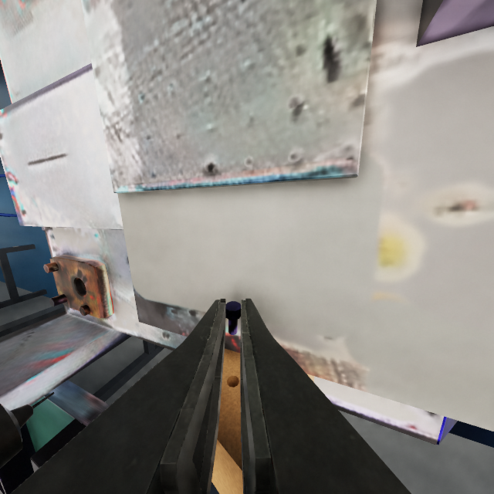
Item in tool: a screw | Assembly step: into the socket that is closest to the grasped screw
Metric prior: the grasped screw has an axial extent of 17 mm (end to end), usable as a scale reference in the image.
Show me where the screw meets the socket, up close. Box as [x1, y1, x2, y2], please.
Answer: [150, 280, 300, 430]
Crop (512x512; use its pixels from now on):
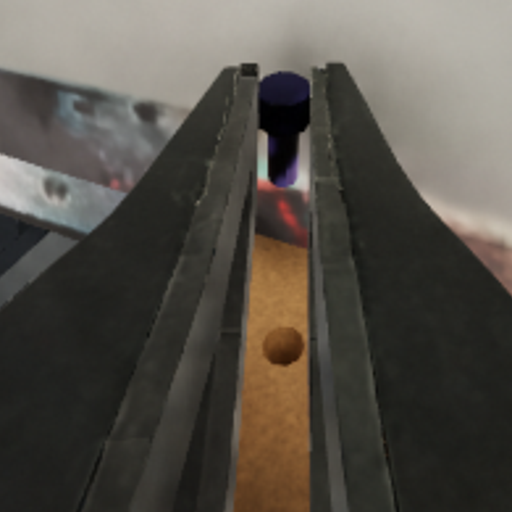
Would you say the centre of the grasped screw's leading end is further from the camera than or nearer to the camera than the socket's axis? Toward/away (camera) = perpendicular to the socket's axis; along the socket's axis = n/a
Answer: further
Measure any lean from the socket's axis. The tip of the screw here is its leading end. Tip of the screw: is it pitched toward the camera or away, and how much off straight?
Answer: Away, 5°
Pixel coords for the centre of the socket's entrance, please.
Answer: (283,345)
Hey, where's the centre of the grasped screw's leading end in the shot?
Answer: (283,178)
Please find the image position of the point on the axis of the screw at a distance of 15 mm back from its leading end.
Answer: (283,98)
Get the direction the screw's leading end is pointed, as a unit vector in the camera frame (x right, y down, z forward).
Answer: [-0.03, 0.95, 0.30]
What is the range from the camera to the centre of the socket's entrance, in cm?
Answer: 12.7 cm
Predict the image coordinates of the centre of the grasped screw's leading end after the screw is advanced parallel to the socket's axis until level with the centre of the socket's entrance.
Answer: (283,324)
